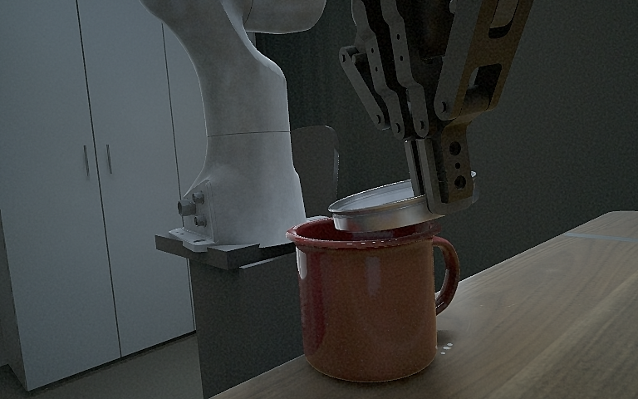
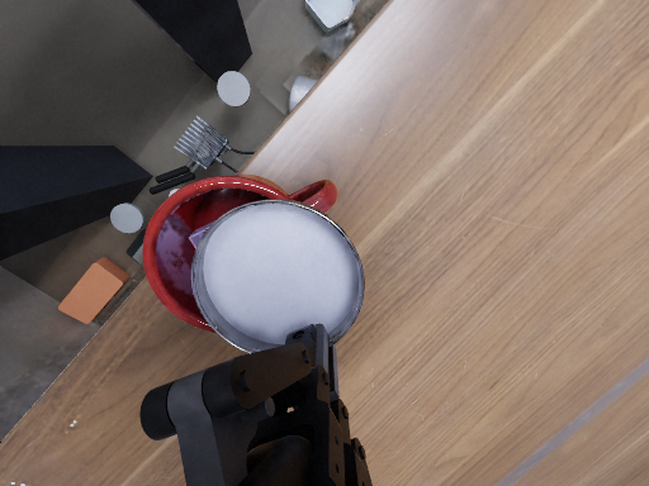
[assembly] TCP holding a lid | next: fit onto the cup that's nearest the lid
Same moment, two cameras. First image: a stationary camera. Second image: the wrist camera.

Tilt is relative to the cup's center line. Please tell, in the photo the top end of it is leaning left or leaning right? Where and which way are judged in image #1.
left
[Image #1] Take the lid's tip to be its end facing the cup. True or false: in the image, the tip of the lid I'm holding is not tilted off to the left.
True
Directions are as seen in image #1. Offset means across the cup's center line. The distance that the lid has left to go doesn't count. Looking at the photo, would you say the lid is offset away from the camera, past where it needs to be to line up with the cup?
No
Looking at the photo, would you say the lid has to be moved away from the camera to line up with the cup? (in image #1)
Yes
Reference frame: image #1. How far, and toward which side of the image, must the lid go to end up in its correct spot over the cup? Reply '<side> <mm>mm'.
left 25.9mm
